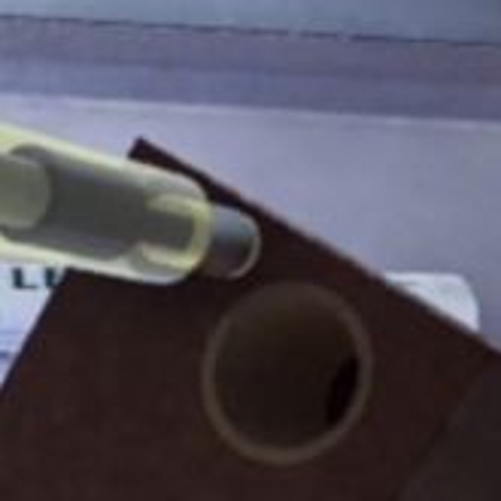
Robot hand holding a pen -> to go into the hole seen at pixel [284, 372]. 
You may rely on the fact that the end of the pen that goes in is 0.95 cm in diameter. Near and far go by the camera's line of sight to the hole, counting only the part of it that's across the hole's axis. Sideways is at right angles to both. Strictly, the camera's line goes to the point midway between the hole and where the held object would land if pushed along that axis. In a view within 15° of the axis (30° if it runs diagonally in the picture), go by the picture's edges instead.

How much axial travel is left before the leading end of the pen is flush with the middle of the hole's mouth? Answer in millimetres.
1.4 mm
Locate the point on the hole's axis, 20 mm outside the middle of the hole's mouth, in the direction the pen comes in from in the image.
(188, 341)
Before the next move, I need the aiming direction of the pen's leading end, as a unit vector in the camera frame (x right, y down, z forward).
[0.62, -0.03, 0.79]
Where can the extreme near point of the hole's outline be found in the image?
(351, 400)
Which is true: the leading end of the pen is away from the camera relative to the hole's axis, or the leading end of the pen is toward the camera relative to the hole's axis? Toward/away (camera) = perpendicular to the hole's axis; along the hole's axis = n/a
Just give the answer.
Away
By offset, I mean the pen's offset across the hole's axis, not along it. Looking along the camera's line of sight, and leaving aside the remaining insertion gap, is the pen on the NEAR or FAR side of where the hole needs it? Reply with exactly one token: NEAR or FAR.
FAR
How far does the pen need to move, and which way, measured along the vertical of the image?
9.0 mm toward the bottom
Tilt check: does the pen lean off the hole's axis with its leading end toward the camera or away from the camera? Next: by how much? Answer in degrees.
4° toward
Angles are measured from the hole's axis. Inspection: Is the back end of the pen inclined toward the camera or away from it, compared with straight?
The back end is inclined 4° away from the camera.
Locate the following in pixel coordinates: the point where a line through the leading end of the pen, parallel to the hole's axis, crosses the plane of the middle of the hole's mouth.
(237, 248)
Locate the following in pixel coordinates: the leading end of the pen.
(231, 245)
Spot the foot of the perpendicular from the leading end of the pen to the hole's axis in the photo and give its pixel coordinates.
(278, 370)
